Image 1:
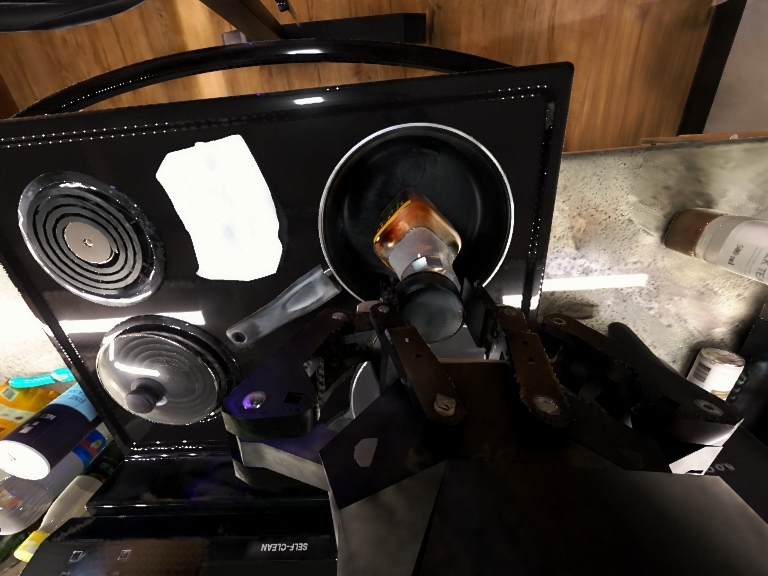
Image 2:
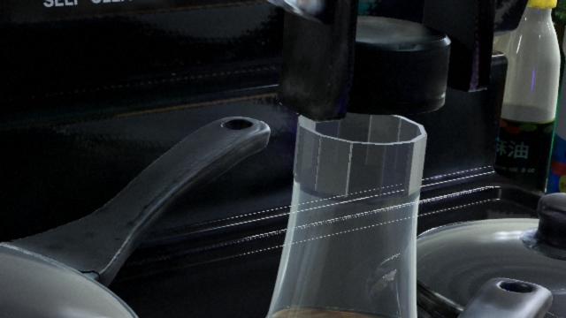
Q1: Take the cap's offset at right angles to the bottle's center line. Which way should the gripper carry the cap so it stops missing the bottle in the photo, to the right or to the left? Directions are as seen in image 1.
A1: It should carry it to the right.
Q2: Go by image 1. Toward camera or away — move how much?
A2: 2 mm toward the camera.
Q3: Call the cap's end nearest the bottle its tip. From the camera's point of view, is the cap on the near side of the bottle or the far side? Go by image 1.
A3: The far side.
